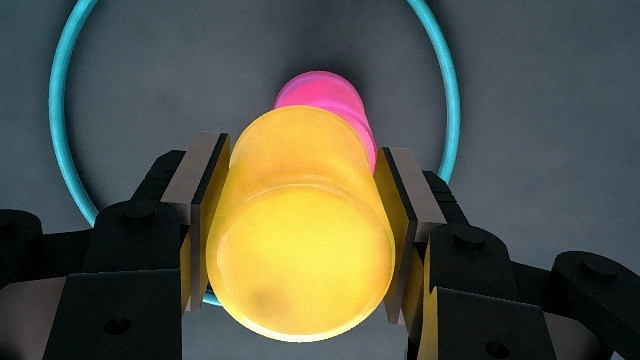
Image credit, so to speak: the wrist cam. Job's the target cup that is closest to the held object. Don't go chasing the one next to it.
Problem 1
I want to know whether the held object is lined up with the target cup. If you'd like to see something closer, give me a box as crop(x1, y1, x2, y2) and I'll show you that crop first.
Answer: crop(180, 30, 470, 320)
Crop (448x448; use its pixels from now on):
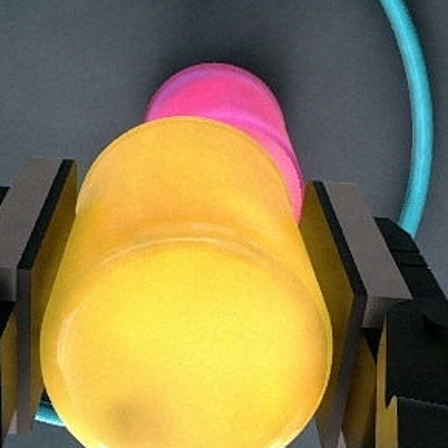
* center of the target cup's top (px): [224, 201]
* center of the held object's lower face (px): [185, 222]
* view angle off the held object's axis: 19°
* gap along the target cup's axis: 1.0 mm
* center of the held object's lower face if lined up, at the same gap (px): [224, 203]
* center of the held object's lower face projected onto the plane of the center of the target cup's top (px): [185, 220]
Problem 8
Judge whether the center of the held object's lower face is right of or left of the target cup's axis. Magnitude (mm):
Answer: 7.0 mm left
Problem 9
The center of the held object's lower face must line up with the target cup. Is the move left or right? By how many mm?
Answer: 7.0 mm right
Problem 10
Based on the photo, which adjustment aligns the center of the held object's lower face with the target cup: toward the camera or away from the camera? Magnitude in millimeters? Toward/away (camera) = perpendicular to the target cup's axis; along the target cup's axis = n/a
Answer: 3.0 mm toward
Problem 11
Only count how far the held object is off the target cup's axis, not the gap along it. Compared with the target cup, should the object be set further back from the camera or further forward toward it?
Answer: Further forward
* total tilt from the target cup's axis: 0°
